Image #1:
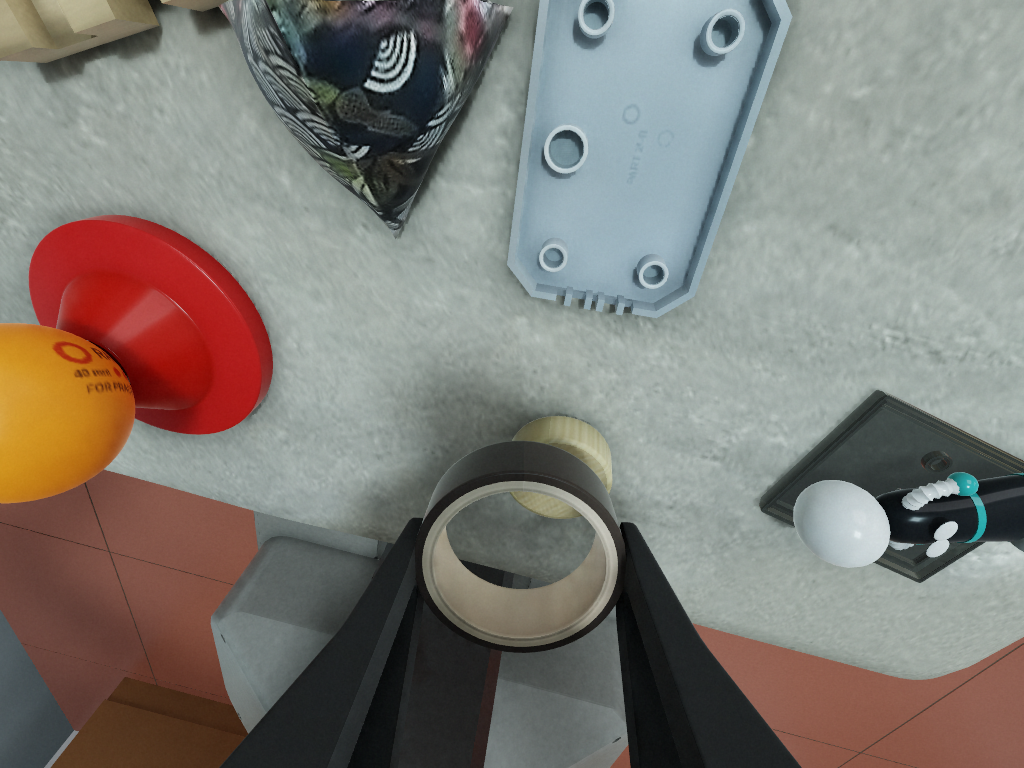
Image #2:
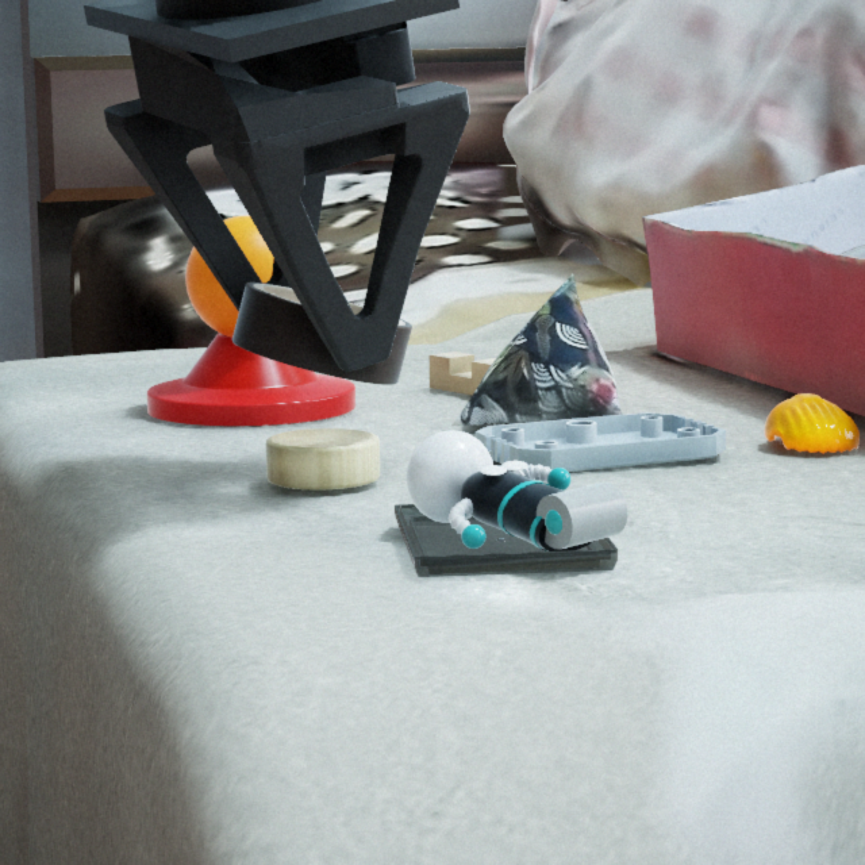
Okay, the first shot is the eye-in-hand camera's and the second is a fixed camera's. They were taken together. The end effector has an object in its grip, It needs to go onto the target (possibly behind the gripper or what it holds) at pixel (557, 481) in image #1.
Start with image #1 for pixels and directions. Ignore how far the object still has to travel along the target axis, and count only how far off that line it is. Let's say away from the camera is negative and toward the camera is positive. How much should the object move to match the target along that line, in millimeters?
-2 mm

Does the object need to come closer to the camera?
No.

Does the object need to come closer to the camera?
No.

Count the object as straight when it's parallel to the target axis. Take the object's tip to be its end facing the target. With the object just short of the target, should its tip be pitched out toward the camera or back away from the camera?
Out toward the camera

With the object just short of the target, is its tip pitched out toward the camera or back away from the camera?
Back away from the camera

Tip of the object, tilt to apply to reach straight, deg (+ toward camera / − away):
15°

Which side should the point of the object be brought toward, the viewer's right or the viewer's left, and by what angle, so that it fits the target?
The viewer's right, 5°

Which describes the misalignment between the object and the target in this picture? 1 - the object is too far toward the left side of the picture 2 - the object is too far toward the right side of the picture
1

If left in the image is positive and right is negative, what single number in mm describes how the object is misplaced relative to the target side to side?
+9 mm
